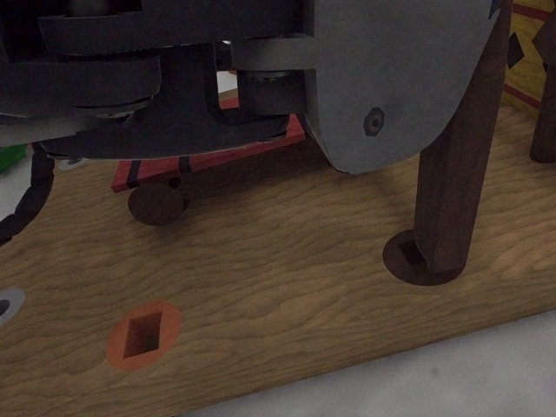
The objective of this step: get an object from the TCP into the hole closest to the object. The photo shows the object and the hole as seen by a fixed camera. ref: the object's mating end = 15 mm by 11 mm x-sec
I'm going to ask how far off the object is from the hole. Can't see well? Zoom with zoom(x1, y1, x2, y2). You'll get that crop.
zoom(300, 110, 550, 360)
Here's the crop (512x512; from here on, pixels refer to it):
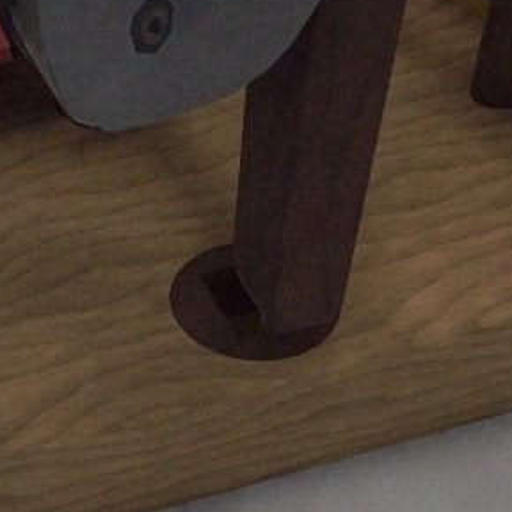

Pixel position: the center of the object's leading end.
[282, 300]

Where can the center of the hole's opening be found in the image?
[252, 297]

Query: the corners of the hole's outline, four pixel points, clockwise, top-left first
[201, 276], [264, 258], [308, 320], [239, 339]

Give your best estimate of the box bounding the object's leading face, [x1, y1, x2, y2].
[235, 266, 332, 337]

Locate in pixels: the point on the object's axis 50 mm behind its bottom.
[322, 14]

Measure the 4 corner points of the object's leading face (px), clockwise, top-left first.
[235, 278], [290, 266], [332, 324], [272, 337]

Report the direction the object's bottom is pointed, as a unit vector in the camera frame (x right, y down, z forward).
[0.15, 0.78, 0.61]

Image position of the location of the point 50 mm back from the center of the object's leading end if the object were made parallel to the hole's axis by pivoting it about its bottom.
[297, 20]

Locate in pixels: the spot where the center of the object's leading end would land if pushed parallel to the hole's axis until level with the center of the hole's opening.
[280, 328]

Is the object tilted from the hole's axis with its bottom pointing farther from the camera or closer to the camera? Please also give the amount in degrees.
Closer, 2°

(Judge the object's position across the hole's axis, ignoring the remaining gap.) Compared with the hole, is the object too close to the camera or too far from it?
Too close

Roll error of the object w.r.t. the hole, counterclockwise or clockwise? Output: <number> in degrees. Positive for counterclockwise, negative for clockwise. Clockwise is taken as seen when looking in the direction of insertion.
-1

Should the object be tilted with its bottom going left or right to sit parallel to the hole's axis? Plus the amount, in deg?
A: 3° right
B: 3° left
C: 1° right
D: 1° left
A

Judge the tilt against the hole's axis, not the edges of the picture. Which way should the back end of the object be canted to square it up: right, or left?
It should be canted left.
